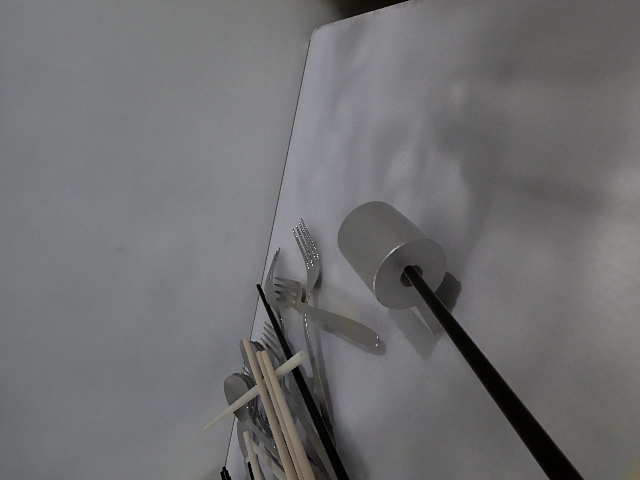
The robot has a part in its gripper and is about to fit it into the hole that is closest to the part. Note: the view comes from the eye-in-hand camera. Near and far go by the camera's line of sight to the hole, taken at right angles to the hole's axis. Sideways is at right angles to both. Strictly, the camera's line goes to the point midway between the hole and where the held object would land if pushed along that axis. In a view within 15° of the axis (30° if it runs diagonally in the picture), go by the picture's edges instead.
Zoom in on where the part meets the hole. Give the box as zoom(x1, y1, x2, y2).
zoom(360, 220, 460, 320)
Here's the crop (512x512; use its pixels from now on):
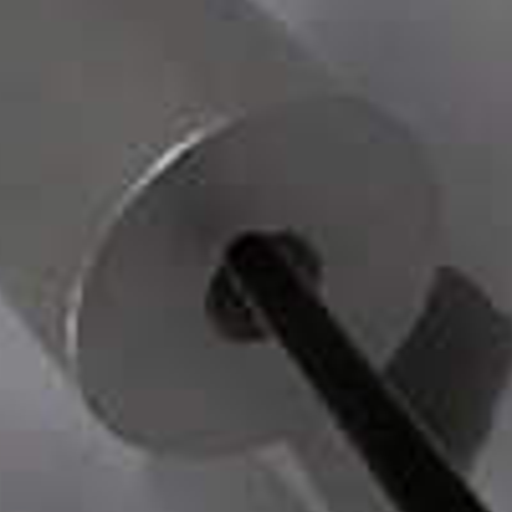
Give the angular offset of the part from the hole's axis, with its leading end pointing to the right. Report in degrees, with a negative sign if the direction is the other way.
5
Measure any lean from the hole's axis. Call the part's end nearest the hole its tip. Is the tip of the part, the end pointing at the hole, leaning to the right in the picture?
Yes
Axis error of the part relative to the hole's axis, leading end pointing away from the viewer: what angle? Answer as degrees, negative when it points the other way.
7
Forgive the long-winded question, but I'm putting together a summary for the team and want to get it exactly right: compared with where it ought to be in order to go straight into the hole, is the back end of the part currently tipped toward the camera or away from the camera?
Toward
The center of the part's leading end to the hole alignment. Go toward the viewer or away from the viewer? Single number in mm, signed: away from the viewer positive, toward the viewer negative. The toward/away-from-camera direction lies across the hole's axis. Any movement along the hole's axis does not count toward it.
7.1
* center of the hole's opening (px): (264, 287)
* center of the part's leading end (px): (246, 251)
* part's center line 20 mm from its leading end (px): (348, 387)
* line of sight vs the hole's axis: 46°
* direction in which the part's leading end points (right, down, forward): [-0.19, -0.43, 0.88]
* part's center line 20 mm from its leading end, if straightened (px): (383, 390)
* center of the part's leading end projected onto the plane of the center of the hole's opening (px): (229, 234)
